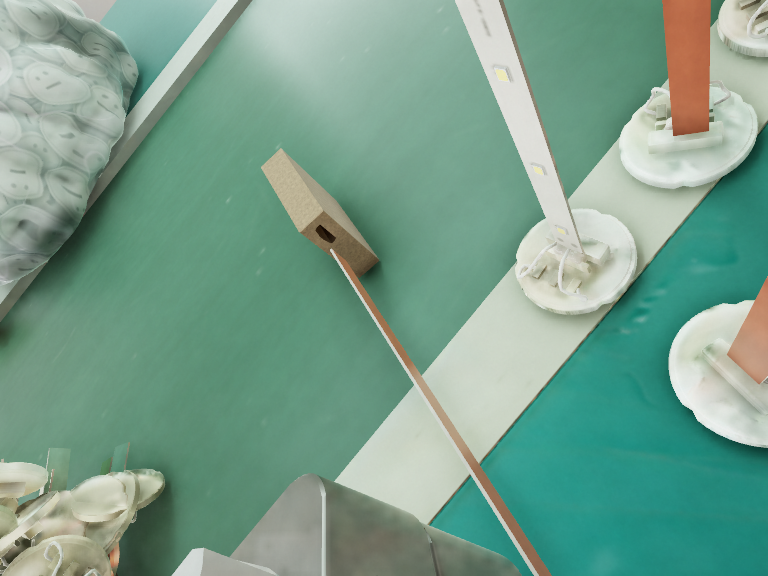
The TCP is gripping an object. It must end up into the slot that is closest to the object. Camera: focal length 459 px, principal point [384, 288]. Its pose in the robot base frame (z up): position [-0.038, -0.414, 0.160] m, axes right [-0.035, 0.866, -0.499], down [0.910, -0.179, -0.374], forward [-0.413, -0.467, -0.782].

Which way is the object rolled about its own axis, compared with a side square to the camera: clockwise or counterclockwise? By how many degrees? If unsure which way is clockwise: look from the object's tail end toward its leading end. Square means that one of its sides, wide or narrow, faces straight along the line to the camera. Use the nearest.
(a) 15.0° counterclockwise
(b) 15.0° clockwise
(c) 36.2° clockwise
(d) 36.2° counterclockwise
a
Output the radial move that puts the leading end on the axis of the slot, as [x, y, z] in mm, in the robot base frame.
[0.4, -0.6, -3.1]
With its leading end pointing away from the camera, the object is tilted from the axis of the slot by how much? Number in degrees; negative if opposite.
4.7
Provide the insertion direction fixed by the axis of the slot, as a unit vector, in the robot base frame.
[-0.83, -0.56, 0.00]
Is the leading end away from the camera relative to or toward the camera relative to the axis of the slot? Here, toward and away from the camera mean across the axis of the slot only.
Toward
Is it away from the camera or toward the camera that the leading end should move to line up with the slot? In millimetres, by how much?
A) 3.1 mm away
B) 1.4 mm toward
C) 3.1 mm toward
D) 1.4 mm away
A
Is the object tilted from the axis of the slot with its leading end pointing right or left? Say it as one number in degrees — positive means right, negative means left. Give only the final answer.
1.3
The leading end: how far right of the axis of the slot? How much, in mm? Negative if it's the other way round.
-0.1
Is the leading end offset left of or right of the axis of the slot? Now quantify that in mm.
Left, 0.1 mm
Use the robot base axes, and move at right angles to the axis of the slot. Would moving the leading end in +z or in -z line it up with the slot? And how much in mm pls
-z, 3.1 mm
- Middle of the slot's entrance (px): [325, 234]
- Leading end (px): [338, 255]
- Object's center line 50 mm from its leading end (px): [390, 342]
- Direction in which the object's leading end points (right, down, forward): [-0.41, -0.62, 0.67]
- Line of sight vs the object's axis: 41.6°
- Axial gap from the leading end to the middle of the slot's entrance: 17.1 mm
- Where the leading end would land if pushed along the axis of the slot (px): [322, 230]
